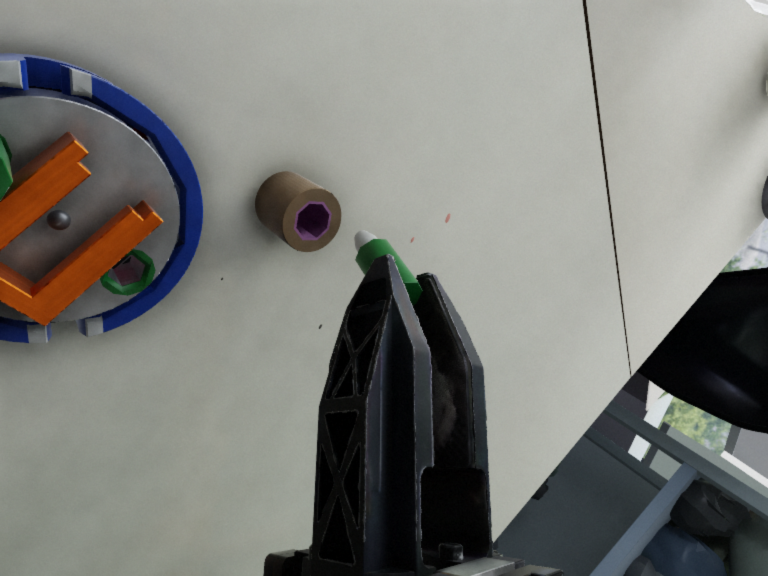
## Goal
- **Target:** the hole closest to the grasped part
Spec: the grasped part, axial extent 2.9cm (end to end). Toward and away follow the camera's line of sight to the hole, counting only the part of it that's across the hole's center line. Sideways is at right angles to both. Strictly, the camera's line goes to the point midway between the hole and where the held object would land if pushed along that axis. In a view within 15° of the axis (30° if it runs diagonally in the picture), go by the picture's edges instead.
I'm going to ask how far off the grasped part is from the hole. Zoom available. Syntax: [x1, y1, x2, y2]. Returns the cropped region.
[260, 170, 420, 330]
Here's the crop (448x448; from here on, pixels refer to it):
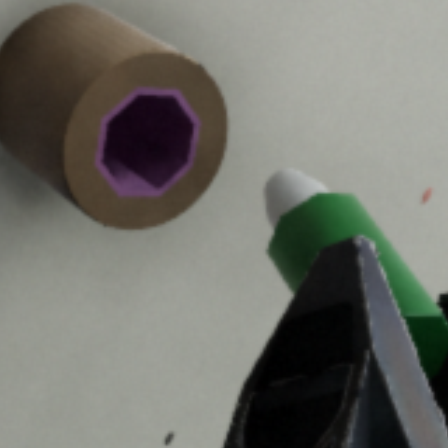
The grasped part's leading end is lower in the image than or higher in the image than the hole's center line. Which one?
Higher
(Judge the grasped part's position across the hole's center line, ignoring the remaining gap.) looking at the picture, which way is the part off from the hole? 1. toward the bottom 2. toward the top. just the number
2
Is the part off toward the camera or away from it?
away
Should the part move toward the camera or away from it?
toward
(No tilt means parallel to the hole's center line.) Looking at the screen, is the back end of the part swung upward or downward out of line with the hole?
downward
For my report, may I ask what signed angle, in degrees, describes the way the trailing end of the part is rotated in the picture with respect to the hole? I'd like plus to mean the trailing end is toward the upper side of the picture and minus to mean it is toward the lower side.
-16°
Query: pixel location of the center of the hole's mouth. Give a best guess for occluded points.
(148, 143)
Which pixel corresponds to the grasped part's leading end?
(282, 185)
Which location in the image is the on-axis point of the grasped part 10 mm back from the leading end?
(320, 239)
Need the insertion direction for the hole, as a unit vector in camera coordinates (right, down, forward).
[-0.59, -0.42, 0.69]
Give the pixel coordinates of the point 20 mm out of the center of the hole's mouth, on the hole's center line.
(238, 202)
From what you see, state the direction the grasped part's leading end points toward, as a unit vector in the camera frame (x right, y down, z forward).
[-0.43, -0.65, 0.63]
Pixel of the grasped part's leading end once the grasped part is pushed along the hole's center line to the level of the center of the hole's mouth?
(187, 125)
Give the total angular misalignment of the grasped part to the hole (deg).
16°
